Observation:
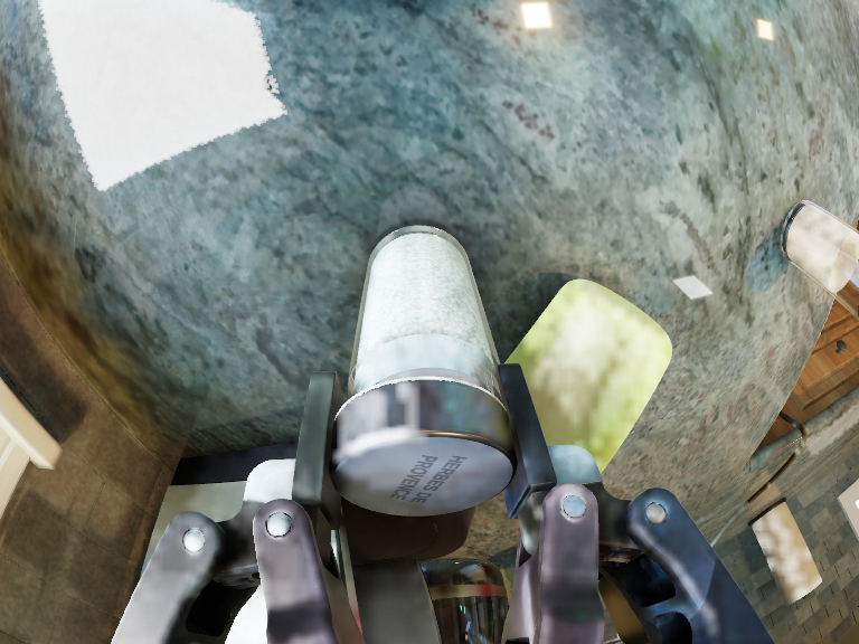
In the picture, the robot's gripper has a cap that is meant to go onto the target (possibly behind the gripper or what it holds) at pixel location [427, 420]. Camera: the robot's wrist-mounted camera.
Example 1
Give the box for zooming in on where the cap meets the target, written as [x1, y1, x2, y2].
[240, 240, 540, 540]
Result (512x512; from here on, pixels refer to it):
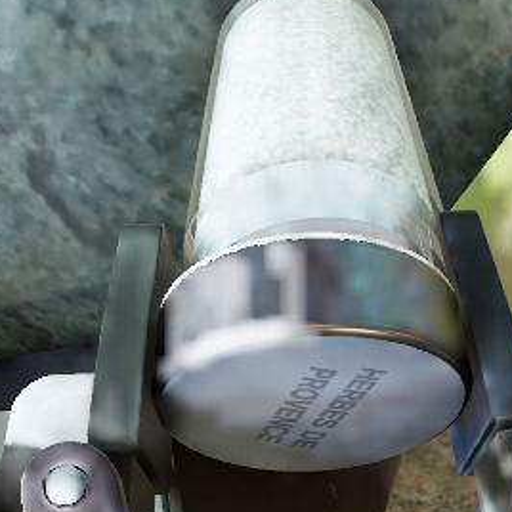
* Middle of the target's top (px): [320, 307]
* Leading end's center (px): [308, 330]
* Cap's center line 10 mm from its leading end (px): [311, 389]
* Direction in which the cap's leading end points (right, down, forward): [-0.05, -0.63, 0.77]
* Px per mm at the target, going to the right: 6.5
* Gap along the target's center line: 4 mm
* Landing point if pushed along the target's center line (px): [307, 308]
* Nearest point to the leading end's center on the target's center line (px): [321, 329]

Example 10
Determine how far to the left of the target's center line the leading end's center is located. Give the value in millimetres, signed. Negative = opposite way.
2

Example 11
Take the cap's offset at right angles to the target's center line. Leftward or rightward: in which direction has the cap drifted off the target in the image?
Leftward

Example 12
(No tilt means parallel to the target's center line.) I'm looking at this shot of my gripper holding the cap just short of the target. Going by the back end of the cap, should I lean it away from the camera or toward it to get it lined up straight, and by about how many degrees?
Toward the camera, 3°

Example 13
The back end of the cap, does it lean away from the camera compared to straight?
Yes

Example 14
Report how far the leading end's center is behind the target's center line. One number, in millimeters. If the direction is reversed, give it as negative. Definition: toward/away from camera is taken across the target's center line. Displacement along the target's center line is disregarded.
0

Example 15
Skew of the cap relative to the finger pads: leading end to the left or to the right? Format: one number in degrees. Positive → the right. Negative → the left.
1
